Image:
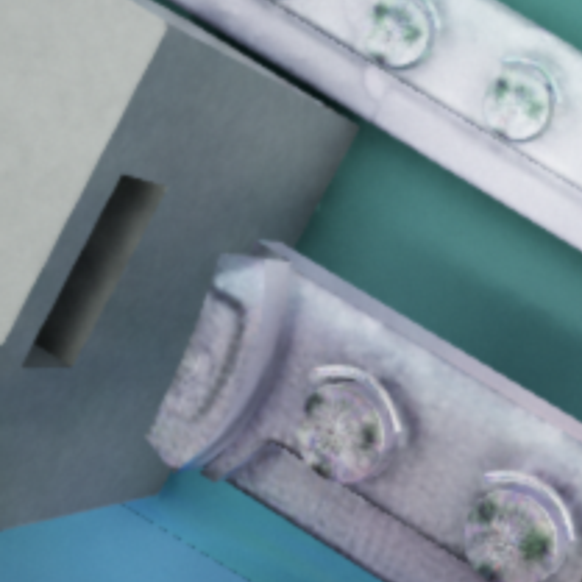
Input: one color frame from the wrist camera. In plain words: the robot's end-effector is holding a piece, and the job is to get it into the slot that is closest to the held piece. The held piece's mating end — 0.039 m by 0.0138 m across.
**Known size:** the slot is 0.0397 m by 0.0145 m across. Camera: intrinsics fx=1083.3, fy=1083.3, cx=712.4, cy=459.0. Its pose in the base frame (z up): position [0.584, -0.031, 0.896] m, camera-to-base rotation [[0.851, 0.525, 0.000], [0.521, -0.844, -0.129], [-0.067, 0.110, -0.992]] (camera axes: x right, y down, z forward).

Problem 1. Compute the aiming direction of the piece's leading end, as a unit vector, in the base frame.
[-0.99, -0.03, -0.12]

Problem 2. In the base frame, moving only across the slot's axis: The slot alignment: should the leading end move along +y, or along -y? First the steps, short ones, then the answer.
Move down in the image ≈ 0.1 mm, along [0.00, -0.96, 0.28]
Move farther from the camera ≈ 19.4 mm, along [0.00, -0.28, -0.96]
y: 0.1 × -0.96 + 19.4 × -0.28 = -5.5 mm
Answer: -y

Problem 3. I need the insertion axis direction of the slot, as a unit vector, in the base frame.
[-1.00, 0.00, 0.00]

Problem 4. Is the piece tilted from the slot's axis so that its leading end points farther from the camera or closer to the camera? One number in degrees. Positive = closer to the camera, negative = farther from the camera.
-7

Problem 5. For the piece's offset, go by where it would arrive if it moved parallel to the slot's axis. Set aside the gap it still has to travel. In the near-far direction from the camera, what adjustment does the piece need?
Move it farther from the camera.

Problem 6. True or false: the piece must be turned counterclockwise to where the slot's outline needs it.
False

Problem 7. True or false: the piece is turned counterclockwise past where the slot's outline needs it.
True

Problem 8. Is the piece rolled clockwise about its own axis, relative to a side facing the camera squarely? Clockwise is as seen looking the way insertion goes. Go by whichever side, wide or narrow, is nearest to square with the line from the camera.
no
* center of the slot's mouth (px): (95, 275)
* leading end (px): (210, 345)
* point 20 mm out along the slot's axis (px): (188, 332)
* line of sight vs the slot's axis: 60 degrees
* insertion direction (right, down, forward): [-0.85, -0.53, 0.00]
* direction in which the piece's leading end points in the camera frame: [-0.85, -0.51, 0.13]
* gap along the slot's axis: 33.3 mm
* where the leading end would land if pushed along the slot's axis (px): (39, 239)
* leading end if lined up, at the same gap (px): (250, 370)
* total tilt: 7 degrees
